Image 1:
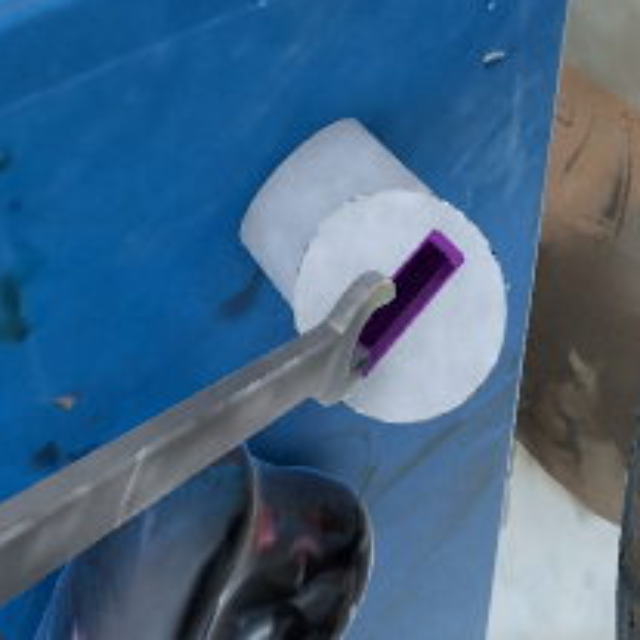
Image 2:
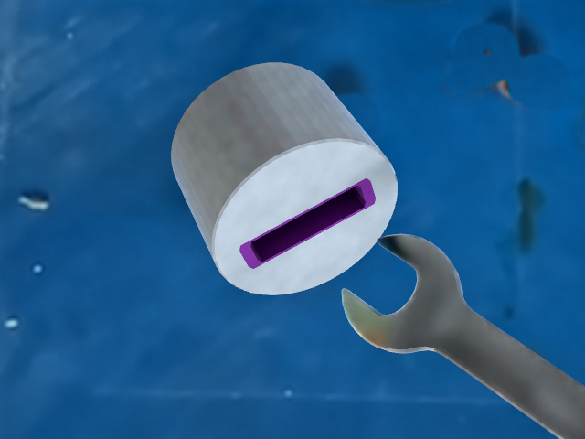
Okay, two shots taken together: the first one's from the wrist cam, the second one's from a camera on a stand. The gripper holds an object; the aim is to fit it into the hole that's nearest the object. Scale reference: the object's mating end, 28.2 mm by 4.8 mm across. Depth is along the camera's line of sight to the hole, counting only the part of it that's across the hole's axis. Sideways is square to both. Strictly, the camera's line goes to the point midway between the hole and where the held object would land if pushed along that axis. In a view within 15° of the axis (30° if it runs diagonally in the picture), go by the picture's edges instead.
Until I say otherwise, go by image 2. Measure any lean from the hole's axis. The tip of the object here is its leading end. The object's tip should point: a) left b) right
b

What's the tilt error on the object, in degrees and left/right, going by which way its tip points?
20.8° left

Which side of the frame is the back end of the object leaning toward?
Right

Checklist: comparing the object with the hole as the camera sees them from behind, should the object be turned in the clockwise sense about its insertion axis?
Yes

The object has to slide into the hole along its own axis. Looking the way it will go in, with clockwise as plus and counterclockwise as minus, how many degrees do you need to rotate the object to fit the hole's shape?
+18.2°

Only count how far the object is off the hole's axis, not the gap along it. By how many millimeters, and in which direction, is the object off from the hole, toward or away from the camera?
3 mm away from the camera

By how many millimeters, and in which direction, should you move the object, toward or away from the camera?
3 mm toward the camera

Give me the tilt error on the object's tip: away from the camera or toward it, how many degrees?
Toward the camera, 15.8°

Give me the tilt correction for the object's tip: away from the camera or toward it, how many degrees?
Away from the camera, 15.8°

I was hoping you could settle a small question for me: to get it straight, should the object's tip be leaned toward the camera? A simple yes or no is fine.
No

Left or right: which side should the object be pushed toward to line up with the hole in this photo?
left

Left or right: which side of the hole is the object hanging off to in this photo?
right

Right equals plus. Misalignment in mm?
5 mm
